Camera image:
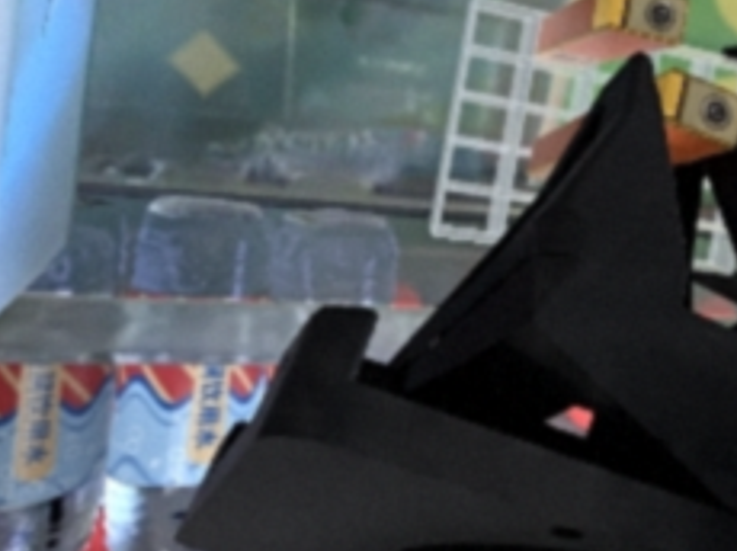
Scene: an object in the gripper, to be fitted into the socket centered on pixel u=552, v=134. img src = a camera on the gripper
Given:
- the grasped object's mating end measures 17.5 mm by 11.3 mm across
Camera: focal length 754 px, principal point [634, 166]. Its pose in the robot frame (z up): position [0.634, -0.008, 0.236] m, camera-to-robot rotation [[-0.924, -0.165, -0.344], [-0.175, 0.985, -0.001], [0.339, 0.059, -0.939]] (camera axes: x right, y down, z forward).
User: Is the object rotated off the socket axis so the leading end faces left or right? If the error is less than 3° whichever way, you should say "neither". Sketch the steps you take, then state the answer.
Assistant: Leading end at [557, 166]
50 mm back along its center line: [634, 136]
If it were straight, that would be at [611, 179]
The difference has a component of 24.8 px right
At about 4.16 px/mm, that's 24.8 / 4.16 = 6.0 mm
Its tail end leans asin(6.0 / 50) = 7° that way, so its leading end points left
Answer: Left

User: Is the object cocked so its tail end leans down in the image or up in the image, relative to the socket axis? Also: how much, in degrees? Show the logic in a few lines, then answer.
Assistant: Leading end at [557, 166]
50 mm back along its center line: [634, 136]
If it were straight, that would be at [611, 179]
The difference has a component of 42.5 px up in the image
At about 4.4 px/mm, that's 42.5 / 4.4 = 9.7 mm
Its tail end leans asin(9.7 / 50) = 11° that way, so its leading end points down in the image
Answer: Up, 11°

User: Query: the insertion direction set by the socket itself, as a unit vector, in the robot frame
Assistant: [0.00, 0.00, -1.00]

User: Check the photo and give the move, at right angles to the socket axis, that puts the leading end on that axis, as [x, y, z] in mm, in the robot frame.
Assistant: [0.6, -9.1, 0.0]

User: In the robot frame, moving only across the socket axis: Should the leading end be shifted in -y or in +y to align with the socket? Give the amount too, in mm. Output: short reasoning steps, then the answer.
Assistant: Move right ≈ 1.1 mm, along [-0.98, -0.19, 0.00]
Move down in the image ≈ -9.1 mm, along [-0.19, 0.98, 0.00]
y: 1.1 × -0.19 + -9.1 × 0.98 = -9.1 mm
Answer: -y, 9.1 mm

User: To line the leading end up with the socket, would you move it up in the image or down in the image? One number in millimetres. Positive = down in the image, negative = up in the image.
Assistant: -9.1

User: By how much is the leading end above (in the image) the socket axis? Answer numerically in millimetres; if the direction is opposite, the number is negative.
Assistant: -9.1

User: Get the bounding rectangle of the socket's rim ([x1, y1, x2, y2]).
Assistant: [518, 106, 585, 160]

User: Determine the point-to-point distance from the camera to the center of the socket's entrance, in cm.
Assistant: 22.8 cm

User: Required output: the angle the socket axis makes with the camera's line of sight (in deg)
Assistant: 14°

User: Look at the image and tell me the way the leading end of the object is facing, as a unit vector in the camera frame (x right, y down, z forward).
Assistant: [-0.44, 0.14, 0.89]

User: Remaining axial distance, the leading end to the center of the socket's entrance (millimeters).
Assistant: Unclear when looking along the axis: roughly 0 to 15 mm. A look from the side would help.

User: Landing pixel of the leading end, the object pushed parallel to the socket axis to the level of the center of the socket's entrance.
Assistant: [549, 164]
